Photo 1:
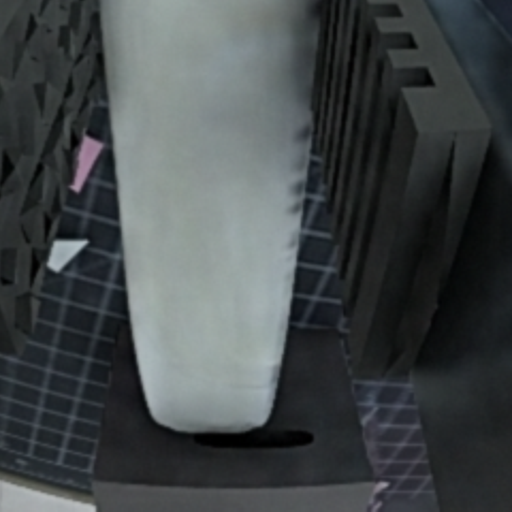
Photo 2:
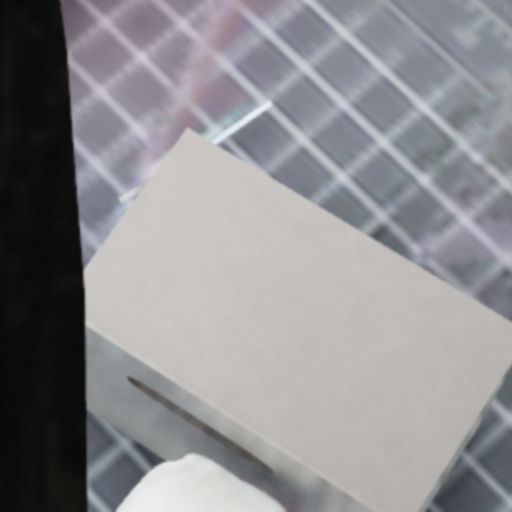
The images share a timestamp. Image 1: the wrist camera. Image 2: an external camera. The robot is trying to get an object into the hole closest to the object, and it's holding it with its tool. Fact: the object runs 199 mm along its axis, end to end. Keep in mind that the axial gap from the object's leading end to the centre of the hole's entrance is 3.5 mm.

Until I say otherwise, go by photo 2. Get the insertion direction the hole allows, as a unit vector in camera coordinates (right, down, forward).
[0.57, -0.78, 0.28]

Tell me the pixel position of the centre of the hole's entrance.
(199, 424)

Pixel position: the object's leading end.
(240, 479)

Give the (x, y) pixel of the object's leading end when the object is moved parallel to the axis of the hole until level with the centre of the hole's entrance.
(253, 459)

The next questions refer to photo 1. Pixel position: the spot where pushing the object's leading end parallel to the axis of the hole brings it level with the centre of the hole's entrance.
(209, 438)

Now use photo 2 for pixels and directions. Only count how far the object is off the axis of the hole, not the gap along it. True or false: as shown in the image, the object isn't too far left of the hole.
True

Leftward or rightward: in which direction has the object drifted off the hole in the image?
Rightward

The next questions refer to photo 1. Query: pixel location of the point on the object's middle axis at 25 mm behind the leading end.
(210, 382)

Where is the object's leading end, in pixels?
(210, 429)

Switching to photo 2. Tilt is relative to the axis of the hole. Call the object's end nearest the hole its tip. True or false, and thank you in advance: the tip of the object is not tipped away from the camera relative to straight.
False

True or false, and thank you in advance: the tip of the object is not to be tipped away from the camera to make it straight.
True

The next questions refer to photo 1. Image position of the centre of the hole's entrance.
(253, 439)

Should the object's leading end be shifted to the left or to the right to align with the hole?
Right

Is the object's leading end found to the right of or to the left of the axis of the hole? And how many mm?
9.3 mm left
